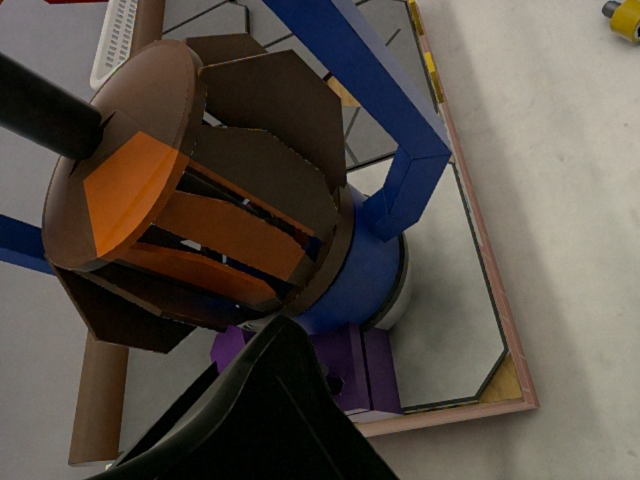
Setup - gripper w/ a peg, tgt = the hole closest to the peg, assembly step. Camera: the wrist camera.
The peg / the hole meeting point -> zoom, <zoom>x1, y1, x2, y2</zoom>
<zoom>270, 350, 370, 450</zoom>
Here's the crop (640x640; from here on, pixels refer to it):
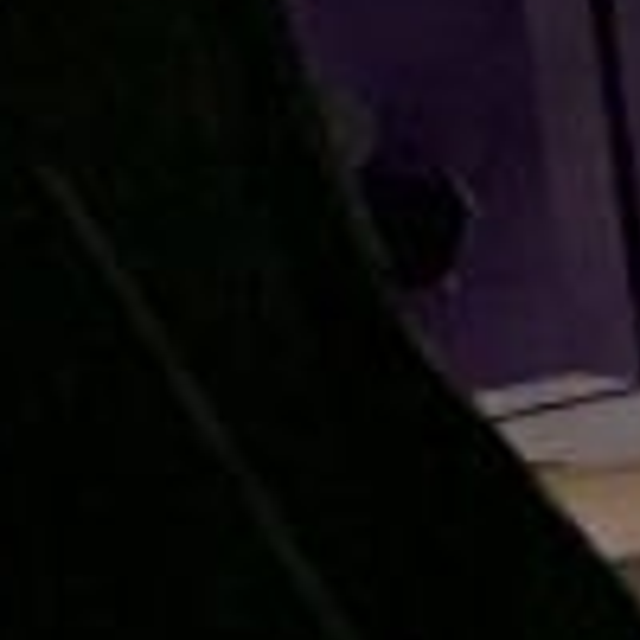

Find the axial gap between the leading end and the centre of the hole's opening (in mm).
2.7 mm

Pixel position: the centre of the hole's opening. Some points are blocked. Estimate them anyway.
(402, 222)

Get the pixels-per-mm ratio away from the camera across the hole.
14.4

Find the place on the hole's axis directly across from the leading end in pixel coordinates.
(375, 217)

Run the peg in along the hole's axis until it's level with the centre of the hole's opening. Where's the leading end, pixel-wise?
(384, 143)

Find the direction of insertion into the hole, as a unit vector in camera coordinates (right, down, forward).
[0.59, 0.34, 0.73]

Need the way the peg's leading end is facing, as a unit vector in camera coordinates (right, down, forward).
[0.60, 0.33, 0.73]

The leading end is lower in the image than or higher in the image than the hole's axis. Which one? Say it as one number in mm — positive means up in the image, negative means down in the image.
+4.0

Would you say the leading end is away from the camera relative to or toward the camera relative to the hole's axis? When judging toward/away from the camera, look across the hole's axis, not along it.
away

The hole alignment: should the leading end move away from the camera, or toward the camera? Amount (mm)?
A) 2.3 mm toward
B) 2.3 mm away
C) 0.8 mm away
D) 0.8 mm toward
A

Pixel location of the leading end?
(356, 137)
